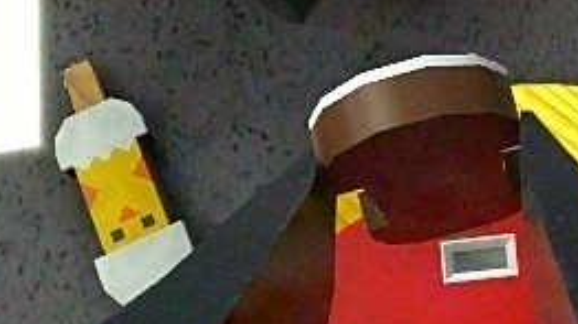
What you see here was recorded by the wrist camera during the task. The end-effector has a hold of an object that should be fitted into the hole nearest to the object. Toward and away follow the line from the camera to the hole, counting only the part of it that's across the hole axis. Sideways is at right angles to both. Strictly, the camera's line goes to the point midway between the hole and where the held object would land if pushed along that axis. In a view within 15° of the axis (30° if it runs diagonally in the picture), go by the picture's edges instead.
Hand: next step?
Turn the object 9 degrees clockwise, as seen from its top. Then guide it straight in.
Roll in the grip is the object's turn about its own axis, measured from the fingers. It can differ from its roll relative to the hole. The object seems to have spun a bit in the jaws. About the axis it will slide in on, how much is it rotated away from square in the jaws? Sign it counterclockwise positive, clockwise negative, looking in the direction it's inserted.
11°
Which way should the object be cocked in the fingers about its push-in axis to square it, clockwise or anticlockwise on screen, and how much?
clockwise, 11°
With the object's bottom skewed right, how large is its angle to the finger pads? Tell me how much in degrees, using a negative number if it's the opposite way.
+3
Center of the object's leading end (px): [466, 232]
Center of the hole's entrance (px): [478, 258]
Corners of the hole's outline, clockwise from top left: [446, 246], [509, 239], [511, 269], [448, 276]
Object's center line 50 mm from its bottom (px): [424, 145]
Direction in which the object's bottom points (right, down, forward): [0.11, 0.22, 0.97]
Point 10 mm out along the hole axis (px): [472, 244]
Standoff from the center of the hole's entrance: 17.6 mm
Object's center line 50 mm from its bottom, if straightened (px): [420, 135]
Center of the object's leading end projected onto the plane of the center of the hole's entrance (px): [478, 256]
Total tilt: 2 degrees
